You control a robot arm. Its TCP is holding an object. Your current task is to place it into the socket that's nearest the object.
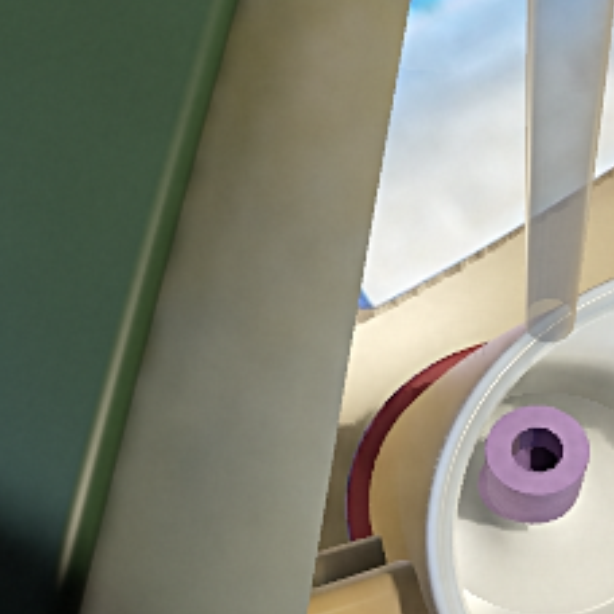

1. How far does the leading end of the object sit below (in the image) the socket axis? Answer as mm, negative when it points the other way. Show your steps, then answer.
Leading end at (549, 320), socket at (537, 449)
Gap along the axis ≈ 77.2 mm
Pushed straight in, it lands at (538, 432)
Its miss has a component of 17.1 px toward the top of the picture
Scale that way ≈ 4.6 px/mm
Offset = 17.1 / 4.6 = 3.7 mm
Answer: -3.7
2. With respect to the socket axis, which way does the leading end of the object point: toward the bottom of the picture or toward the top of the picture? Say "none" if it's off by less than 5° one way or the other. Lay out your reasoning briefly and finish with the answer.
Leading end at (549, 320)
50 mm back along its center line: (557, 213)
If it were straight, that would be at (561, 195)
The difference has a component of 18.7 px toward the bottom of the picture
At about 7.57 px/mm, that's 18.7 / 7.57 = 2.5 mm
Its rear end leans asin(2.5 / 50) = 3° that way, so its leading end points toward the top of the picture
Answer: none
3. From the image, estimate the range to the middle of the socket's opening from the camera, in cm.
28.5 cm
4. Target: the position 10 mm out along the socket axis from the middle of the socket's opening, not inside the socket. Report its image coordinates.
(538, 439)
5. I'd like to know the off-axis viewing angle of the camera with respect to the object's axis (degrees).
15°
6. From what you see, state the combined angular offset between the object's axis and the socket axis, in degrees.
3°
